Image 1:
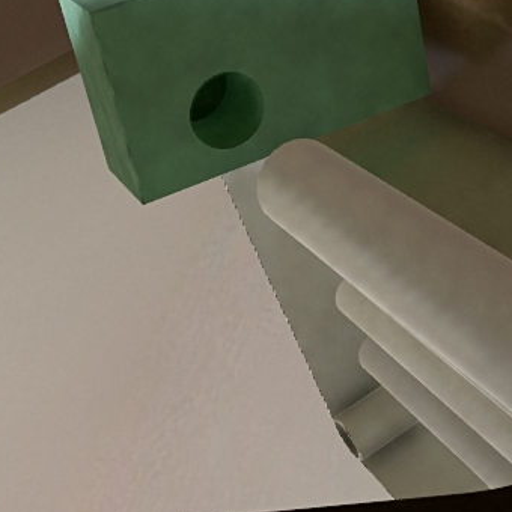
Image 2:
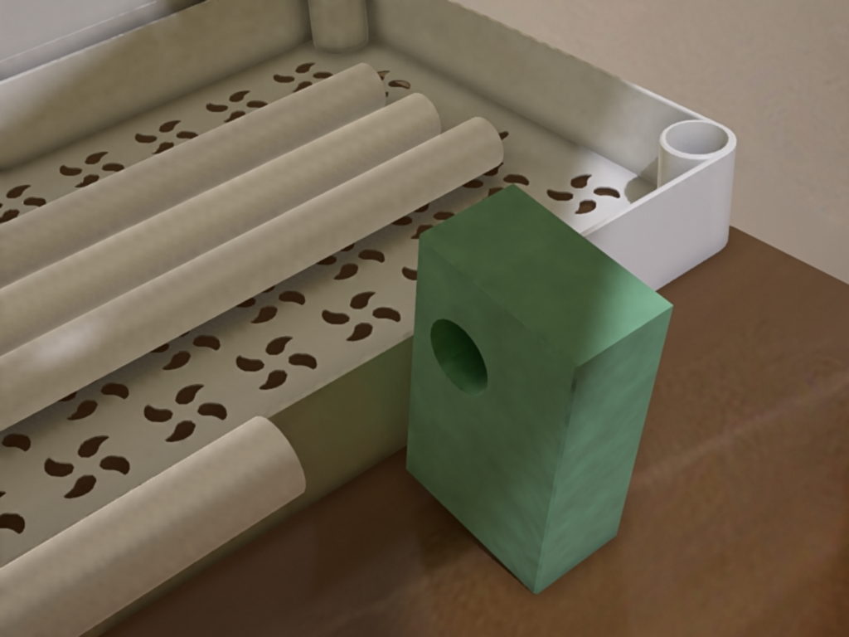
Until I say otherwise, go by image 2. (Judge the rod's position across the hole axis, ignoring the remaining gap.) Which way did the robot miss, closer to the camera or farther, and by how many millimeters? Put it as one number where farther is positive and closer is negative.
-5.1 mm
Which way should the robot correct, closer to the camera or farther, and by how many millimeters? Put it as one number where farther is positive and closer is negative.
+5.1 mm
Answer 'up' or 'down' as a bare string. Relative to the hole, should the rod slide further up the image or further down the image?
down
